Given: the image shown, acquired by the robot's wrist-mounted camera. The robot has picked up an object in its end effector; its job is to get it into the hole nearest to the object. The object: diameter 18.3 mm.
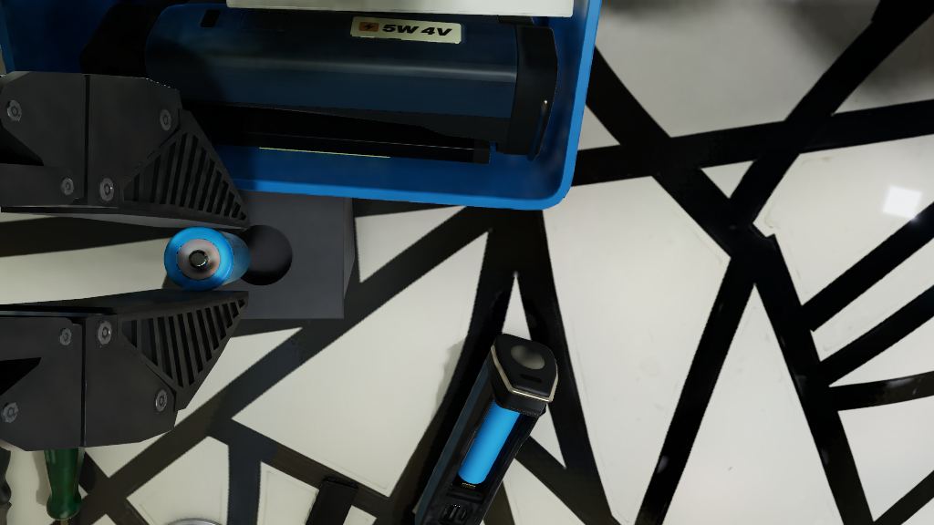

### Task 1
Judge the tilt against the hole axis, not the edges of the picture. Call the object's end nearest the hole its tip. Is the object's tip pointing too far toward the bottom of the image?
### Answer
Yes
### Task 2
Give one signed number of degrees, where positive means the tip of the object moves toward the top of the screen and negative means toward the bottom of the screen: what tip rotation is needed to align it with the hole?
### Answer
3.8
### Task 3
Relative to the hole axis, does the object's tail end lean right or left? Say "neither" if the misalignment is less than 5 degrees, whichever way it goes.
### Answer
neither
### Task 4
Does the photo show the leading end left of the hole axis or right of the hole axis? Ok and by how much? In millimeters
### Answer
12 mm left
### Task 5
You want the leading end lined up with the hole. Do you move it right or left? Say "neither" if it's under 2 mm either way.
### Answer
right
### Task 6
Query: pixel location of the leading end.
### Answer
(224, 257)
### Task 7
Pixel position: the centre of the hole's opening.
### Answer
(261, 255)
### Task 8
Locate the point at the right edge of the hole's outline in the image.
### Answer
(292, 254)
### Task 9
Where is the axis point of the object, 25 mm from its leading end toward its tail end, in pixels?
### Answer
(216, 258)
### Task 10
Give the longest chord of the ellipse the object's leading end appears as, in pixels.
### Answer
52
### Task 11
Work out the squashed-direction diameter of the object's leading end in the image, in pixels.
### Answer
50
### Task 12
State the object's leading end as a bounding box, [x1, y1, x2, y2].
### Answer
[198, 233, 250, 282]
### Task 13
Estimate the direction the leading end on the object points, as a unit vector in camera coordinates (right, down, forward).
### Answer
[-0.23, -0.01, 0.97]
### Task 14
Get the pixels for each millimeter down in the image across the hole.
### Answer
2.6
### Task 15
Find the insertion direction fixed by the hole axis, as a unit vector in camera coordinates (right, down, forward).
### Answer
[-0.21, -0.08, 0.97]
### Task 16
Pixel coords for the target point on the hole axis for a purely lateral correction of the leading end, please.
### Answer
(258, 257)
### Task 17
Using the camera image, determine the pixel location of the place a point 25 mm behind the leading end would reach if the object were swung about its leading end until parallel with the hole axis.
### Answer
(215, 263)
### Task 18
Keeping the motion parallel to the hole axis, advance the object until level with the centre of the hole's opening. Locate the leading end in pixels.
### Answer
(228, 255)
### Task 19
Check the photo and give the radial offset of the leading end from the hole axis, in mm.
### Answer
12
